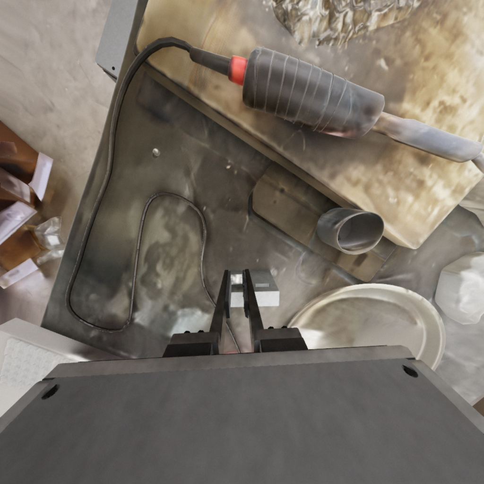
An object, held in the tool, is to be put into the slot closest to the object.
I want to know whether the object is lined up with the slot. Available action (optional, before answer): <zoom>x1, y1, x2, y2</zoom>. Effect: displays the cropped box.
<zoom>180, 220, 280, 320</zoom>
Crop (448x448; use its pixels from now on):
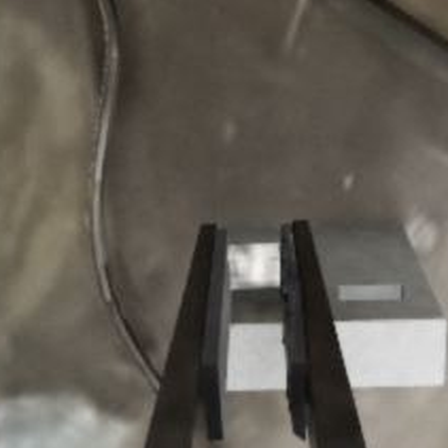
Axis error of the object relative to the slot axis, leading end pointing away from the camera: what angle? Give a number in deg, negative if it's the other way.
+22
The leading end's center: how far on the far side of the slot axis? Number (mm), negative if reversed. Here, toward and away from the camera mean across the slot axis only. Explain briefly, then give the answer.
Leading end at (257, 282), slot at (259, 295)
Gap along the axis ≈ 7.3 mm
Pushed straight in, it lands at (257, 307)
Its miss has a component of 12.7 px towards the camera
Scale that way ≈ 2.03 px/mm
Offset = 12.7 / 2.03 = 6.3 mm
So: -6.3
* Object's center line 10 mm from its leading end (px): (255, 257)
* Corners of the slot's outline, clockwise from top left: (226, 288), (293, 287), (294, 301), (224, 303)
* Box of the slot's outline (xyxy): [224, 287, 294, 303]
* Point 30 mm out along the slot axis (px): (256, 191)
